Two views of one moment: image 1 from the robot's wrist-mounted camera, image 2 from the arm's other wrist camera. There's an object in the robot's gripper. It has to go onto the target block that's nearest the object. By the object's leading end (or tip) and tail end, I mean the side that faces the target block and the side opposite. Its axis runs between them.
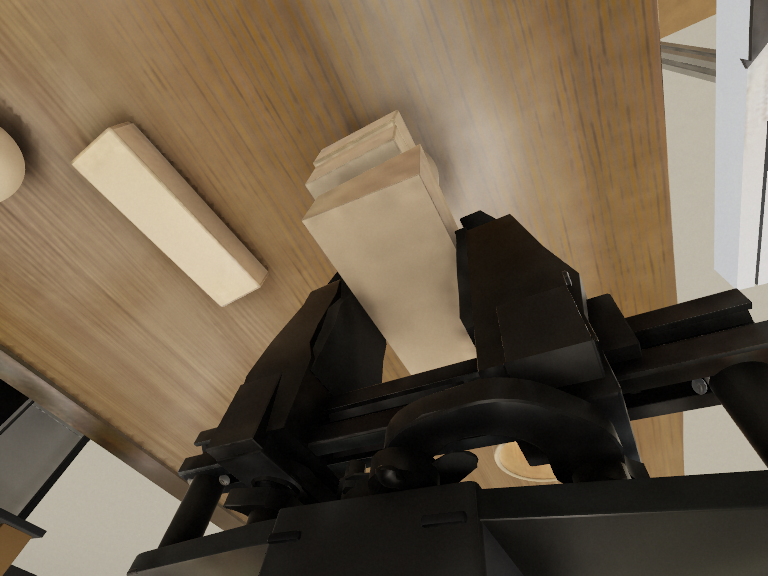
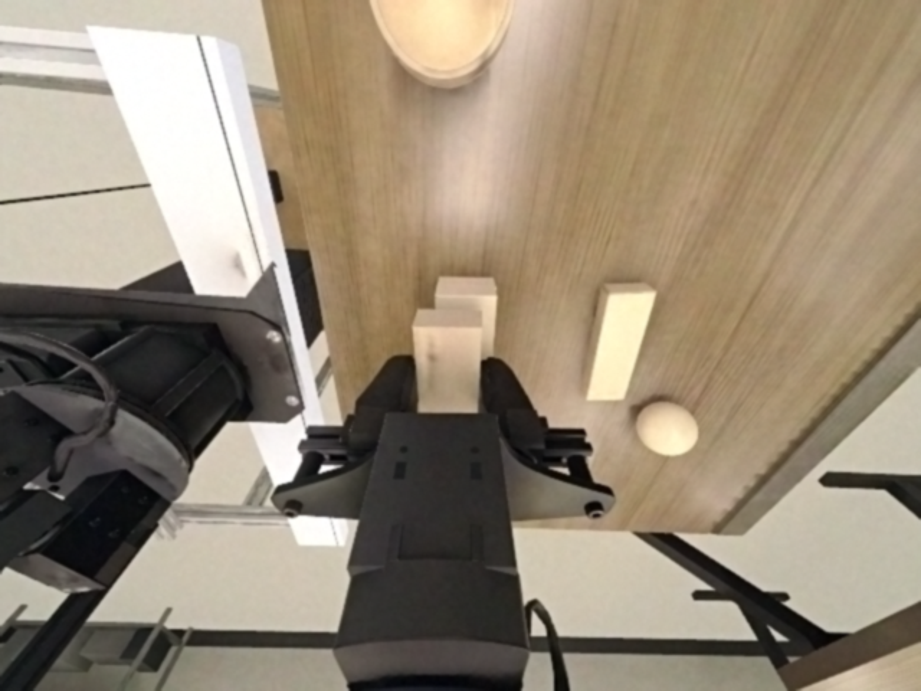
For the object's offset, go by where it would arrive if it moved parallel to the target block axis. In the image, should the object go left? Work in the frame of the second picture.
No
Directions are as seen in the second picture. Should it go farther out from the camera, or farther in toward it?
Farther out from the camera, 1.2 mm.
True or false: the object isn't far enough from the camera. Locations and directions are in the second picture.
True
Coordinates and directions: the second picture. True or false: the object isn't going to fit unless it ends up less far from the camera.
False
